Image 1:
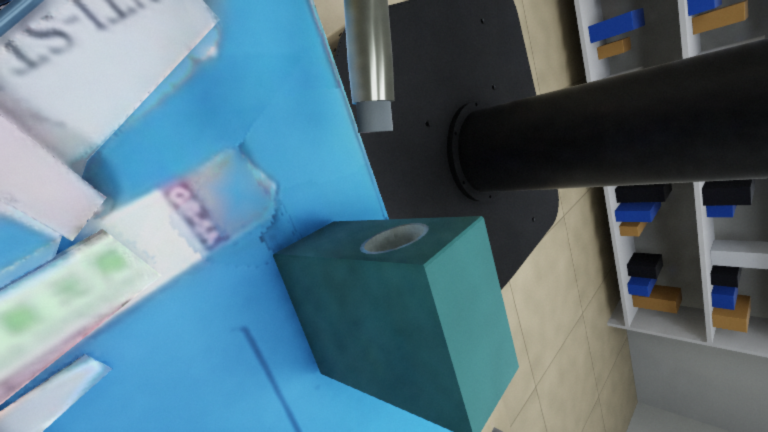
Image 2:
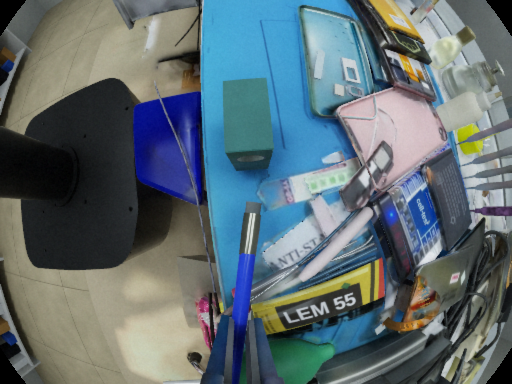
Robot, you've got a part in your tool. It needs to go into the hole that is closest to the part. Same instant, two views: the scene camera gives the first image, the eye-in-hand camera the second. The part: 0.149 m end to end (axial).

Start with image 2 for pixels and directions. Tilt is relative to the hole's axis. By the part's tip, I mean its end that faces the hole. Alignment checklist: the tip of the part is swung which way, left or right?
right
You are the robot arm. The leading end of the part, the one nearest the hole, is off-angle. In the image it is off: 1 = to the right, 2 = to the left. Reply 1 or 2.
1
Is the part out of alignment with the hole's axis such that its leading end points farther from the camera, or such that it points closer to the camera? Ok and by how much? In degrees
7° farther
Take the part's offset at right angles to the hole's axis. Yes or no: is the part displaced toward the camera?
Yes
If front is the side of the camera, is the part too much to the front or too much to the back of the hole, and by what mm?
Too much to the front, 4.2 mm.
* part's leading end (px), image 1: (375, 131)
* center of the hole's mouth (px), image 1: (394, 237)
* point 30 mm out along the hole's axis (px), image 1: (355, 111)
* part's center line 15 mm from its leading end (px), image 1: (370, 56)
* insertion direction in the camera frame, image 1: [0.29, 0.92, 0.25]
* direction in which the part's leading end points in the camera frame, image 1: [0.07, 0.98, 0.20]
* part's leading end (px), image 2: (253, 202)
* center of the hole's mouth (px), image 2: (250, 158)
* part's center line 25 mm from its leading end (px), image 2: (248, 249)
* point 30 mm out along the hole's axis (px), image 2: (254, 212)
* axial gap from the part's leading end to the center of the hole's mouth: 24.8 mm
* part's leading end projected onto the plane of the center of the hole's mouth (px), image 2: (250, 157)
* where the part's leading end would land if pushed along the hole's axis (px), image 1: (407, 237)
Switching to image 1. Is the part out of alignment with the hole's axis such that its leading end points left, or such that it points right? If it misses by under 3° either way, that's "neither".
left
